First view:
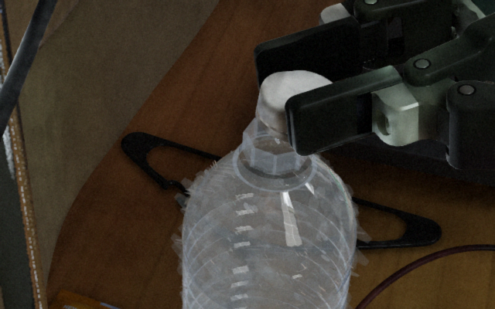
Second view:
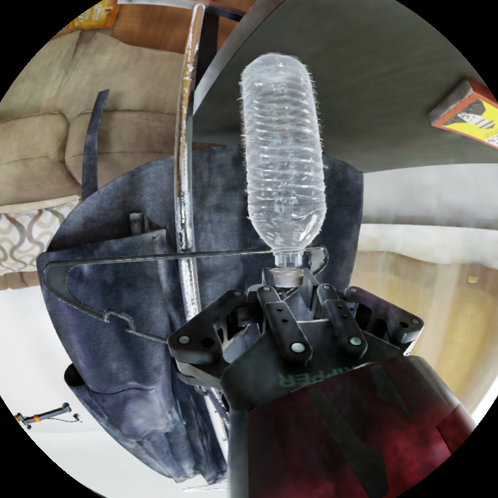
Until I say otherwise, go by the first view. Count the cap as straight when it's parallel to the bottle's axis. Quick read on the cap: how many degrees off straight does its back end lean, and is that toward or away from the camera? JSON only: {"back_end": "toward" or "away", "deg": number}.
{"back_end": "away", "deg": 4.5}

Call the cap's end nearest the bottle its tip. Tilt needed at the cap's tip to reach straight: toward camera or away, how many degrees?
Away, 4.5°

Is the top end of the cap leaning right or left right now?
Right

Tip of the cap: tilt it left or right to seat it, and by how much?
Right by 4.3°

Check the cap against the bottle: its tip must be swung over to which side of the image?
Right

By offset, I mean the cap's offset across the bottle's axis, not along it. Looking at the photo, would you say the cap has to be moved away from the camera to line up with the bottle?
No

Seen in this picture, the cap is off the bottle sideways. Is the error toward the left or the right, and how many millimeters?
Toward the right, 6.2 mm

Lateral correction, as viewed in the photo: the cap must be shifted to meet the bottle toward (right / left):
Left

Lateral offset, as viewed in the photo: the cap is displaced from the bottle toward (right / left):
Right
